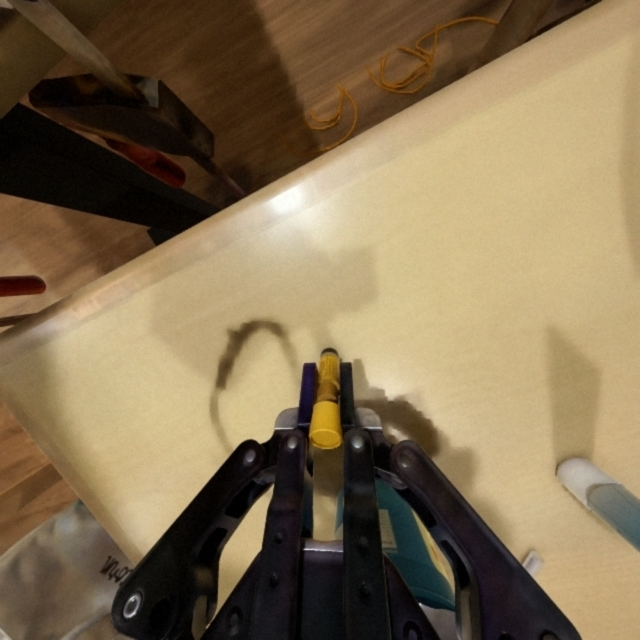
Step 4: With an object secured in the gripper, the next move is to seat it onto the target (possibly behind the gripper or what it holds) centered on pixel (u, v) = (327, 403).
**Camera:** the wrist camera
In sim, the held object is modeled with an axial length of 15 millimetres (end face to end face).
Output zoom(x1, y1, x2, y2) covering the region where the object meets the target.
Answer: zoom(260, 350, 360, 450)
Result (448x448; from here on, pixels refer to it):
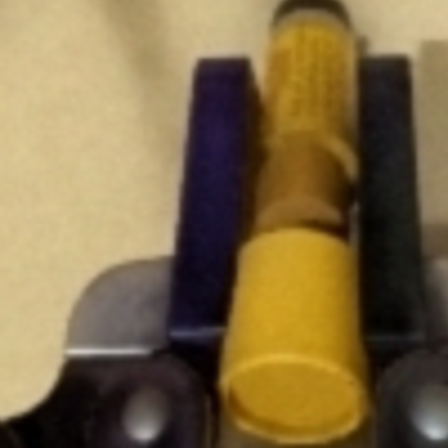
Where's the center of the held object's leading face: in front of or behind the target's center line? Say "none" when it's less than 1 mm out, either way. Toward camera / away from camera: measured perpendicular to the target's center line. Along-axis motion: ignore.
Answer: Behind
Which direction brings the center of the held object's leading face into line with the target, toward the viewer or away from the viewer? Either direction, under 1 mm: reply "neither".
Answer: Toward
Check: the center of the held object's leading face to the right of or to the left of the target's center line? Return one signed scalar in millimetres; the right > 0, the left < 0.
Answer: 0
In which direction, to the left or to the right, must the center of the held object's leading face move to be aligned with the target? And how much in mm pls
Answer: 0 mm
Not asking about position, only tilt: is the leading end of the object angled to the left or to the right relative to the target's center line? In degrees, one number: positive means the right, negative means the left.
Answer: 0
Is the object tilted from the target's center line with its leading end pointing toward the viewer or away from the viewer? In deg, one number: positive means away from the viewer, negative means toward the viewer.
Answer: -18
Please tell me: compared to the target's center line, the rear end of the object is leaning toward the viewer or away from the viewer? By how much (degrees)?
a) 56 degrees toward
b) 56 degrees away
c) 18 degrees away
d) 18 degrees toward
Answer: c
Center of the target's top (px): (300, 240)
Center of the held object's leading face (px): (300, 271)
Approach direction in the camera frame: [0.06, -0.22, 0.97]
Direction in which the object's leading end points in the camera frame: [0.07, -0.52, 0.85]
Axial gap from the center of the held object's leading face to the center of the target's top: 3 mm
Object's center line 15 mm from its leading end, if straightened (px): (295, 365)
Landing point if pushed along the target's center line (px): (301, 253)
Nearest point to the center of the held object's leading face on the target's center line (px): (299, 258)
